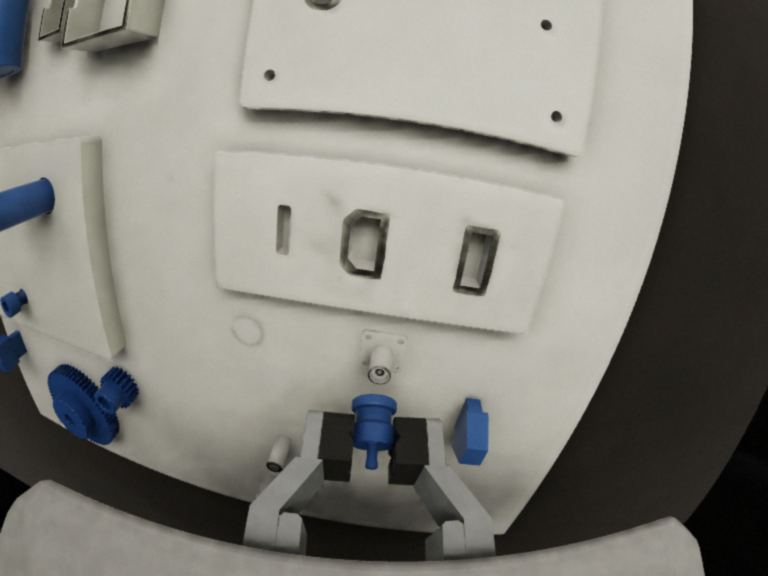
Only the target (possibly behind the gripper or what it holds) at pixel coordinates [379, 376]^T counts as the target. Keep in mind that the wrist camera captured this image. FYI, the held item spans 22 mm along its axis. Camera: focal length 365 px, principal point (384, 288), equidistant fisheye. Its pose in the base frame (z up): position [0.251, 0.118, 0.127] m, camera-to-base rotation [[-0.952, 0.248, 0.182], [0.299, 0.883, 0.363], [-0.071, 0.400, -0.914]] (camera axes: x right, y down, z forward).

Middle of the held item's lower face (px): (374, 401)
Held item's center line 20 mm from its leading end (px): (371, 461)
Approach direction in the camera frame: [0.07, -0.40, 0.91]
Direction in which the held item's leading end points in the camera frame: [0.03, -0.78, 0.62]
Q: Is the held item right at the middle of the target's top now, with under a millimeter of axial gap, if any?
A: No
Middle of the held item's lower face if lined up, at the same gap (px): (375, 401)
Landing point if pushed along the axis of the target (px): (378, 375)
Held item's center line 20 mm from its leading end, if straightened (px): (368, 447)
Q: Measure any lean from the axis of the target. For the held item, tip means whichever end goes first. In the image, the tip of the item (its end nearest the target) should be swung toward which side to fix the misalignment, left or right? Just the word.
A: right
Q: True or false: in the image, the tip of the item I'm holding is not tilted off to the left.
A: False
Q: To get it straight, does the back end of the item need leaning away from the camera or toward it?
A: Toward the camera
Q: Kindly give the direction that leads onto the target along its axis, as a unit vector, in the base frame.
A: [0.00, 0.00, -1.00]
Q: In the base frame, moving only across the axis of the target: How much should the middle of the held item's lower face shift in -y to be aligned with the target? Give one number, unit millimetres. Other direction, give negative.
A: -0.2
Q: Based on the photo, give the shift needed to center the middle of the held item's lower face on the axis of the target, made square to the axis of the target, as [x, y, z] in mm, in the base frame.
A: [-0.4, 0.2, 0.0]
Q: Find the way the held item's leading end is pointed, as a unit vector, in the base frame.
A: [-0.11, -0.45, -0.88]
